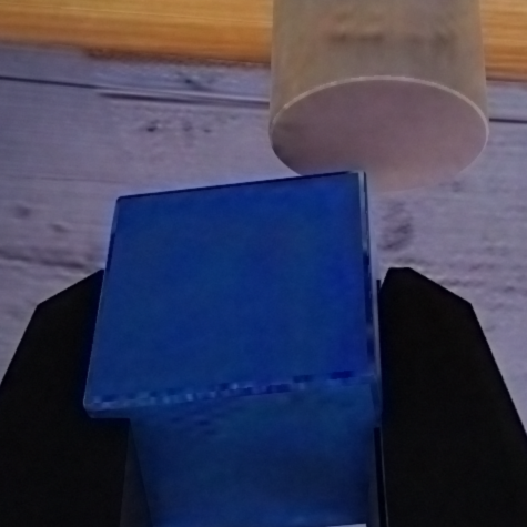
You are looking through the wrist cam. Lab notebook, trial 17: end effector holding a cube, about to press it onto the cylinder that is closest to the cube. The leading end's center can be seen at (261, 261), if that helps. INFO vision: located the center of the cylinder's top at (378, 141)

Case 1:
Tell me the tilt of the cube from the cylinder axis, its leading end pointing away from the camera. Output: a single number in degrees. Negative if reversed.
14
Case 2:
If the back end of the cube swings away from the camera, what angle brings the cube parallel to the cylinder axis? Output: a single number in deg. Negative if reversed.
14
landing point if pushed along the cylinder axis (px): (265, 137)
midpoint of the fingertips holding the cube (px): (260, 335)
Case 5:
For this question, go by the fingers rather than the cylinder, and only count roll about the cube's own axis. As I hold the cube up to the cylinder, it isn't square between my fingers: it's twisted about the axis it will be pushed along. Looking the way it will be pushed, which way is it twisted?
Counterclockwise
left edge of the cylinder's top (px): (267, 140)
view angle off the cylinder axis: 59 degrees
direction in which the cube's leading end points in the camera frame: [-0.03, -0.72, 0.69]
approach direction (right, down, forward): [0.00, -0.87, 0.50]
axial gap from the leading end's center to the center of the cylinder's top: 18.0 mm
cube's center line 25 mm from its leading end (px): (257, 441)
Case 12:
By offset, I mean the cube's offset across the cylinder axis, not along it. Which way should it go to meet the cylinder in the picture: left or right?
Right
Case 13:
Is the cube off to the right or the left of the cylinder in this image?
The left
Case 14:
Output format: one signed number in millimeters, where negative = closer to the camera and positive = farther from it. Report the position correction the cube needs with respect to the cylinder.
0.7
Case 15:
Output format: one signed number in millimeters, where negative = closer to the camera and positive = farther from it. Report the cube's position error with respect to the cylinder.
-0.7
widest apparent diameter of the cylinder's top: 222 px
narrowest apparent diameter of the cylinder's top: 116 px
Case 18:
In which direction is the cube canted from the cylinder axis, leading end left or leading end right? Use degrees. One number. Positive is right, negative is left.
-2
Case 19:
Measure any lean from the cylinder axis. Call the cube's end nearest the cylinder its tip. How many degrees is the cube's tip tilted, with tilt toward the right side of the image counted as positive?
-2°
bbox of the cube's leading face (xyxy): [113, 165, 388, 343]
